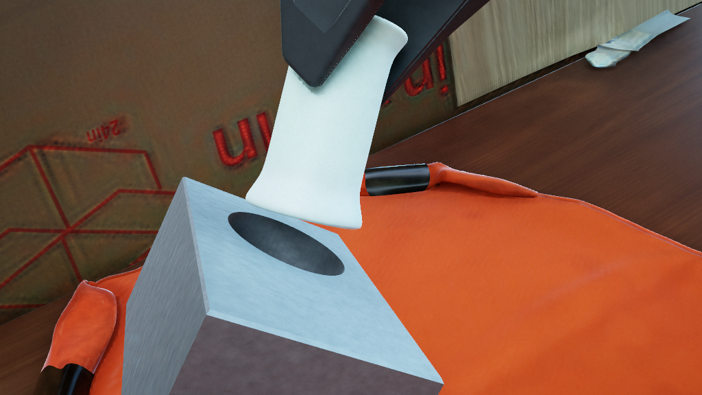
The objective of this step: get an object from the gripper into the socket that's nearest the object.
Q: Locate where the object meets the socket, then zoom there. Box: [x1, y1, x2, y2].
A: [230, 0, 590, 360]
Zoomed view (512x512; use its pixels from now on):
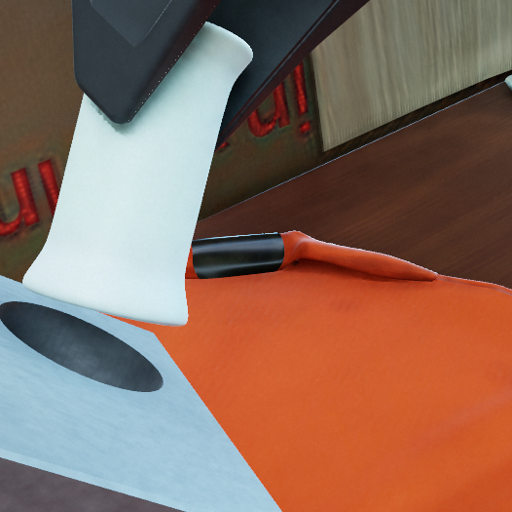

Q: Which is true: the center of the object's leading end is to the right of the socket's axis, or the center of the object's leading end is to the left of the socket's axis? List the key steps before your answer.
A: Leading end at (104, 306), socket at (81, 344)
Gap along the axis ≈ 7.8 mm
Pushed straight in, it lands at (85, 345)
Its miss has a component of 3.5 px right
Scale that way ≈ 5.71 px/mm
Offset = 3.5 / 5.71 = 0.6 mm
=> Right

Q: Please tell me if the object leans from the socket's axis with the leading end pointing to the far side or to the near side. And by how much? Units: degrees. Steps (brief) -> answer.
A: If it were straight, the object would be seen about 77° from end-on
It's seen about 86° from end-on
Its tail end leans 86 - 77 = 9° to the far side, so its leading end points to the near side
=> Near side, 9°

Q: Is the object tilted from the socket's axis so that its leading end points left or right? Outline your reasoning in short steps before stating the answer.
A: Leading end at (104, 306)
30 mm back along its center line: (145, 138)
If it were straight, that would be at (179, 150)
The difference has a component of 36.5 px left
At about 5.87 px/mm, that's 36.5 / 5.87 = 6.2 mm
Its tail end leans asin(6.2 / 30) = 12° that way, so its leading end points right
=> Right
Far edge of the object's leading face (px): (108, 302)
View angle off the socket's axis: 74°
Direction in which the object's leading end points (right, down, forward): [-0.24, 0.97, 0.03]
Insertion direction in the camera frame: [-0.44, 0.88, 0.17]
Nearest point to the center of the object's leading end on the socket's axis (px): (100, 305)
